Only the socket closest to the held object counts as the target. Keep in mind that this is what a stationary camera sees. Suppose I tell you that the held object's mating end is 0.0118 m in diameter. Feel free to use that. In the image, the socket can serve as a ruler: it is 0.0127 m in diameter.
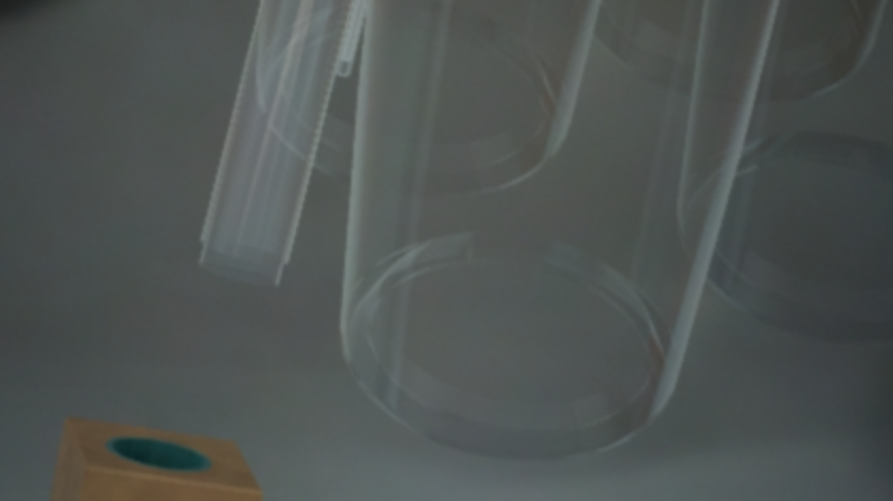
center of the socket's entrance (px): [158, 454]
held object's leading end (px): [238, 274]
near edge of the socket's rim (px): [156, 466]
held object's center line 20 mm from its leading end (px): [275, 127]
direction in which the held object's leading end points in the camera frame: [-0.24, 0.96, 0.12]
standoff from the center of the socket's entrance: 27 mm
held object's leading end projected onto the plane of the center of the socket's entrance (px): [199, 467]
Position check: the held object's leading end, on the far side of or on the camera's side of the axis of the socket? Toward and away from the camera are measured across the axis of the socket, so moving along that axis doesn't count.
camera's side
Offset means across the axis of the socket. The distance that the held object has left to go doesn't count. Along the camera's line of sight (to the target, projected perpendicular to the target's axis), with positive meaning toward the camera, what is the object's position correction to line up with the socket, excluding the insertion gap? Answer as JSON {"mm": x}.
{"mm": -2}
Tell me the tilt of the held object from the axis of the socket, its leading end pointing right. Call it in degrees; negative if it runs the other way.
-3
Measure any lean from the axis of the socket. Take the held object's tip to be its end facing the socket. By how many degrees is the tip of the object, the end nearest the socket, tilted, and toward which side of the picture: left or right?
3° to the left
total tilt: 4°
